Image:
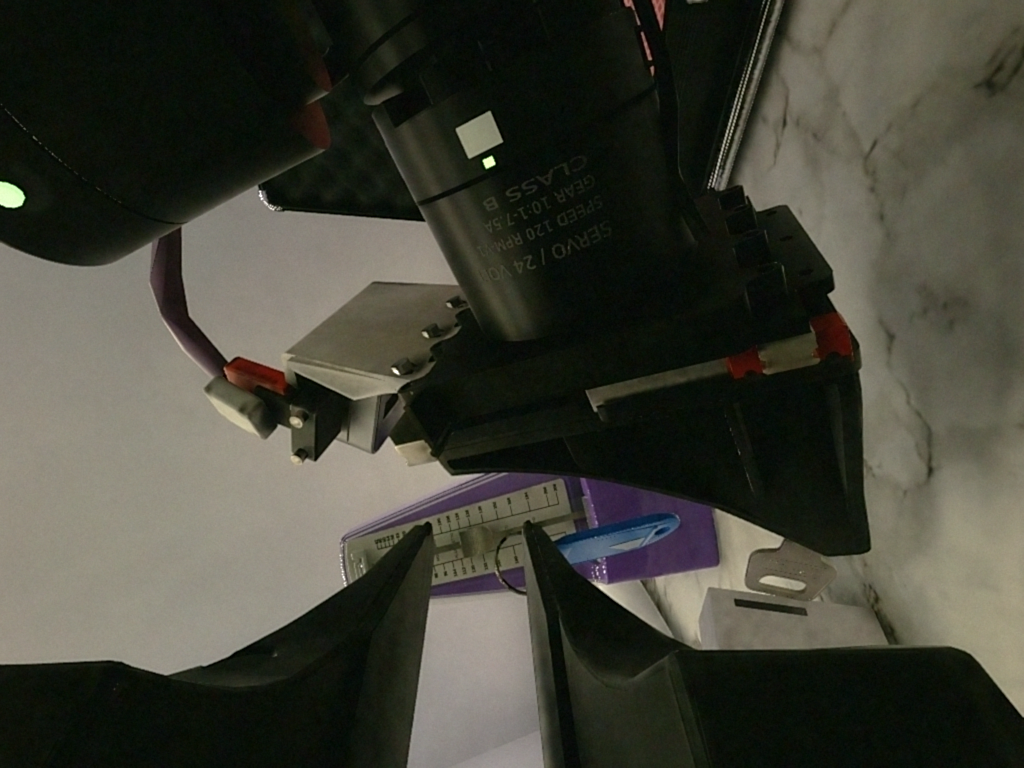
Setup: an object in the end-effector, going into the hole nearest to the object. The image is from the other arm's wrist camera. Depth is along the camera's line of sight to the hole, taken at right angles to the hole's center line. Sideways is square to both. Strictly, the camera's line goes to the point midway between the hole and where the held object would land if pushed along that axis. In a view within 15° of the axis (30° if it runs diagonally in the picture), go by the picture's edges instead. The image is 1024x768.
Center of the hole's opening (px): [770, 607]
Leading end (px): [776, 593]
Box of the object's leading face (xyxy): [743, 584, 810, 603]
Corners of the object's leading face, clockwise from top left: [743, 584], [808, 598], [810, 603], [744, 589]
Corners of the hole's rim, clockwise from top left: [733, 598], [805, 607], [808, 616], [734, 606]
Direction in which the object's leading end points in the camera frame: [-0.04, 0.82, 0.57]
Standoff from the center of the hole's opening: 24.9 mm
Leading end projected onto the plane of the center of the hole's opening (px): [758, 635]
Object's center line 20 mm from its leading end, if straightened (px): [792, 555]
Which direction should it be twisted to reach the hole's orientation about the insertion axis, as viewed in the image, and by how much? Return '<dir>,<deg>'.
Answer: counterclockwise,3
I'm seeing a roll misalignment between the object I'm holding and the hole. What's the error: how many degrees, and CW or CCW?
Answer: 3° CW
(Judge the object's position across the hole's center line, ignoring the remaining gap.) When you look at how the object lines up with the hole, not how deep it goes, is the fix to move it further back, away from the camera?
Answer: Yes
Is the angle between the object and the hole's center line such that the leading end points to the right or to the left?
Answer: Left
